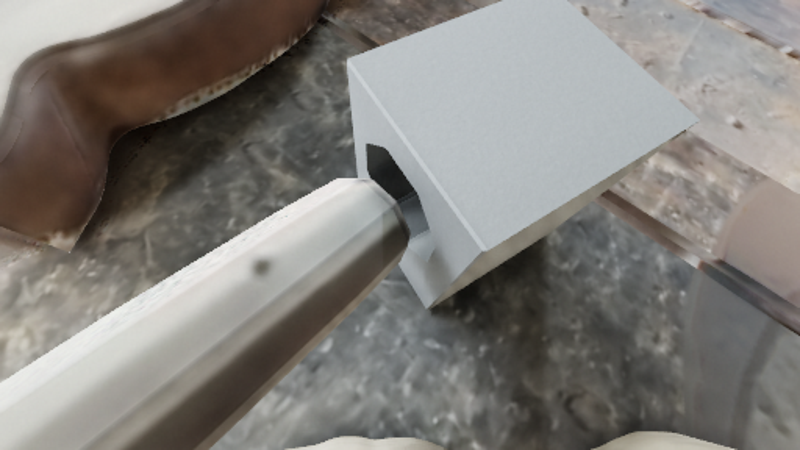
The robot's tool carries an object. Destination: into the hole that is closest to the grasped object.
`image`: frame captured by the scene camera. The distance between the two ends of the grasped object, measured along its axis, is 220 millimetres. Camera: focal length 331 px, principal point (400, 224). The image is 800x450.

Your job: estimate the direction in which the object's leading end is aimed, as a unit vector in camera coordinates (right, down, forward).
[0.67, -0.56, 0.49]
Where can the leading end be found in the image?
(380, 212)
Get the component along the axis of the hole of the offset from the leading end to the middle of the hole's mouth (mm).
5 mm
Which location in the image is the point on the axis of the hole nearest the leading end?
(378, 213)
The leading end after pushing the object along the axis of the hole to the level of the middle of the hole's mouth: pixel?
(399, 202)
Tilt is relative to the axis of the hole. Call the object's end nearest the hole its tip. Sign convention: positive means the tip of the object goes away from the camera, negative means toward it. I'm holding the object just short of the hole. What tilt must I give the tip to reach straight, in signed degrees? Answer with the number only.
-16
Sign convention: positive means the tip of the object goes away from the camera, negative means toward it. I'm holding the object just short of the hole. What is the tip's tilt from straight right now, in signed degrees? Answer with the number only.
16
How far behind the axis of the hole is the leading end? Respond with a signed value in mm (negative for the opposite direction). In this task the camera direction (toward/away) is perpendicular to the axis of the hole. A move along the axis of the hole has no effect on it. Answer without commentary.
-2
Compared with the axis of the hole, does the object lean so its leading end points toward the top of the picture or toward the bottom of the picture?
Up
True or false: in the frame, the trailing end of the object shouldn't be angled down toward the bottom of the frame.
True
